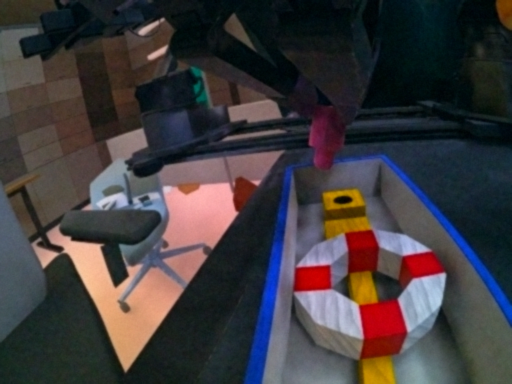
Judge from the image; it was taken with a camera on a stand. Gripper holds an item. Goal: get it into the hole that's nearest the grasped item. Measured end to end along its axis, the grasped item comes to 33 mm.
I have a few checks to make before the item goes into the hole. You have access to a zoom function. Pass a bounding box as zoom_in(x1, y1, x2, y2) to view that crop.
zoom_in(230, 80, 380, 230)
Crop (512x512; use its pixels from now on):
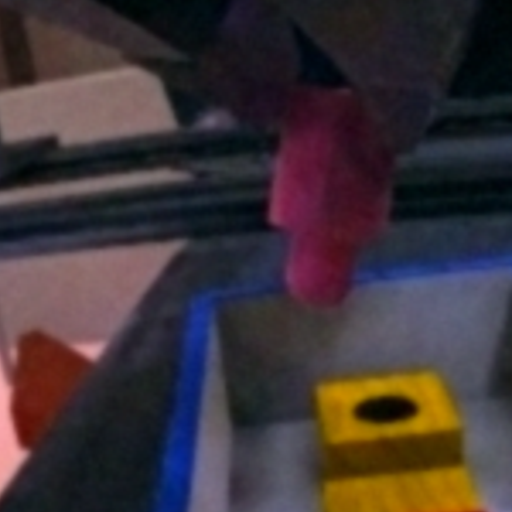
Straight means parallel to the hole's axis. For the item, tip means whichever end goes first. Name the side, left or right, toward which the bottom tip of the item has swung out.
left
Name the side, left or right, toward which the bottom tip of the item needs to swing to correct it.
right
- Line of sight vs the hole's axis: 64 deg
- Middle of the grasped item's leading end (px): x=315, y=301
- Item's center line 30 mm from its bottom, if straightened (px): x=291, y=112
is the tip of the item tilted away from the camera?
no
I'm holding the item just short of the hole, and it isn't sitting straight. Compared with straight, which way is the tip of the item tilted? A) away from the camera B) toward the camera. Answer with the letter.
B
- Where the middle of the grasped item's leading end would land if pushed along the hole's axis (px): x=325, y=410
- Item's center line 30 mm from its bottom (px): x=344, y=112
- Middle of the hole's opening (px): x=385, y=405
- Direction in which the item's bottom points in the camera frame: [-0.10, 0.94, 0.31]
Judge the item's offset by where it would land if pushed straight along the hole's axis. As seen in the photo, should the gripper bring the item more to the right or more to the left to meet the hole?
It should bring it more to the right.
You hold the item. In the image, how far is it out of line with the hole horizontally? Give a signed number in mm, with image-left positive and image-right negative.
+10 mm
